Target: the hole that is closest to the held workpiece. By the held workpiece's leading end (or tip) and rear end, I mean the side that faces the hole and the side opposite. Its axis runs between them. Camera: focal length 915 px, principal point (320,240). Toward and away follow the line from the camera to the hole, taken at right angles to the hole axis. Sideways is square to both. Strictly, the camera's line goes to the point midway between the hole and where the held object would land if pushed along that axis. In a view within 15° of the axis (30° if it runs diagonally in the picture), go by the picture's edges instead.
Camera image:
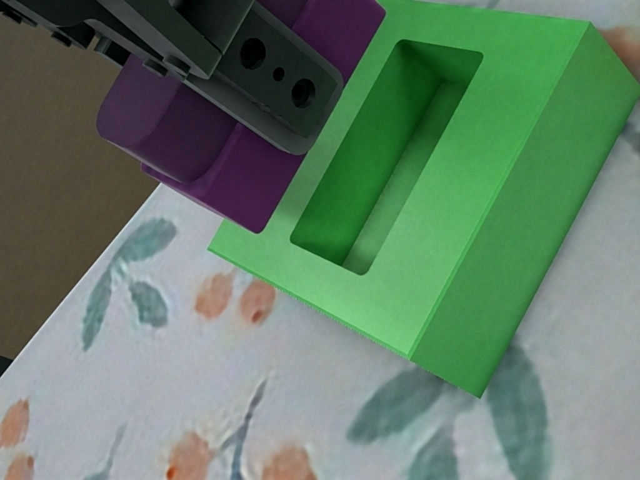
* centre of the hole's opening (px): (382,150)
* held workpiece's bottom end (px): (288,110)
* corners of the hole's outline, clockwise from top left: (398,38), (486,52), (364,278), (287,241)
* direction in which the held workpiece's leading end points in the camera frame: [0.64, 0.41, 0.65]
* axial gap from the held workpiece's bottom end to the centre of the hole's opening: 24.2 mm
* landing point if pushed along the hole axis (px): (347,155)

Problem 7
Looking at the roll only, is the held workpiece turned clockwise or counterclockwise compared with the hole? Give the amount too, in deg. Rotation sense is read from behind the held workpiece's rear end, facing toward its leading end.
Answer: 1° clockwise

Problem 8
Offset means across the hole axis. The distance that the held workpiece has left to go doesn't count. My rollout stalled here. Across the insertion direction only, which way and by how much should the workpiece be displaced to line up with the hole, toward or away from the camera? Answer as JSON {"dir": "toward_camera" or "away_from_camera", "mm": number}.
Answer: {"dir": "toward_camera", "mm": 10.4}

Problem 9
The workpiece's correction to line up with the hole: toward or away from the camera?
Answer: Toward

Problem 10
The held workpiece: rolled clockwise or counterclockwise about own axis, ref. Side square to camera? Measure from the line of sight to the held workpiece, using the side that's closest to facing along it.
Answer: counterclockwise
